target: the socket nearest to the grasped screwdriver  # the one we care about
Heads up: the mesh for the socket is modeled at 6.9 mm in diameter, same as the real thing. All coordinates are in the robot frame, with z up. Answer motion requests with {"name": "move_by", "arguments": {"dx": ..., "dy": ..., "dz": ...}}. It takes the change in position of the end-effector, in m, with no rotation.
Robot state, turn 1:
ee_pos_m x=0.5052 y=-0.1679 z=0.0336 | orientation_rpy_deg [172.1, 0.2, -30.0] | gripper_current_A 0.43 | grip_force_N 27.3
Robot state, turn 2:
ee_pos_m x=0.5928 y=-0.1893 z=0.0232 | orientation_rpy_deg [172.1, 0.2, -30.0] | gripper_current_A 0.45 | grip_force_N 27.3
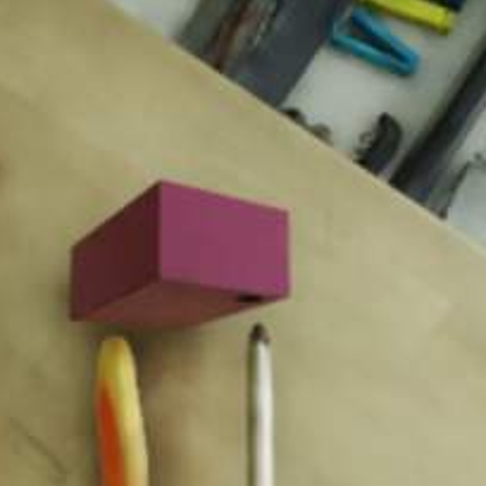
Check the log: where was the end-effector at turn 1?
x=0.5052 y=-0.1679 z=0.0336
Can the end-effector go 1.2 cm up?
{"name": "move_by", "arguments": {"dx": 0.0000, "dy": 0.0000, "dz": 0.0120}}
